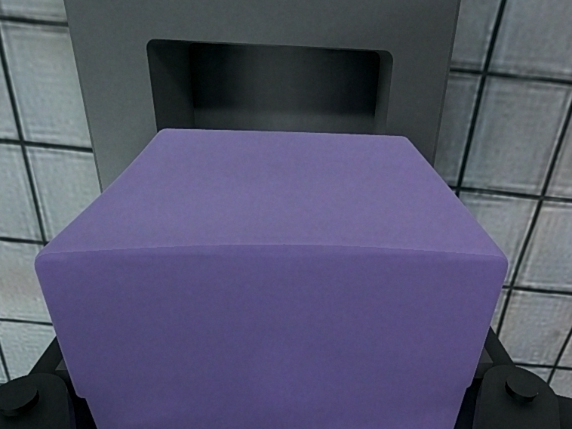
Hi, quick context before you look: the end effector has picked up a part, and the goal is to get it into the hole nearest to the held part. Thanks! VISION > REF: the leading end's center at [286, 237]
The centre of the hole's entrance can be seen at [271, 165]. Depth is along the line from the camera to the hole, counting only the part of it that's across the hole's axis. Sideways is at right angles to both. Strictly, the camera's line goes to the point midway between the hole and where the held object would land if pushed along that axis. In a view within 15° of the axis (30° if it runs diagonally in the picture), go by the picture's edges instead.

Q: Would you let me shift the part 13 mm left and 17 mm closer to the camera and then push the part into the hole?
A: Not yet. Tilt the part's rear end 7° left and 4° closer to the camera, pivoting on its leading end. Then make that move, and guide it straight in.
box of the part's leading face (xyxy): [158, 125, 409, 319]
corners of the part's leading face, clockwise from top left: [158, 125], [409, 134], [380, 318], [188, 319]
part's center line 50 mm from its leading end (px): [284, 348]
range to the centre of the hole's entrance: 13.8 cm
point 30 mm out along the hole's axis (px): [254, 193]
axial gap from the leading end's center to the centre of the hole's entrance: 10 mm
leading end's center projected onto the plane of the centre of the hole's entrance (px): [289, 226]
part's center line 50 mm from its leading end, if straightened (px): [262, 330]
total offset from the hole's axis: 22 mm
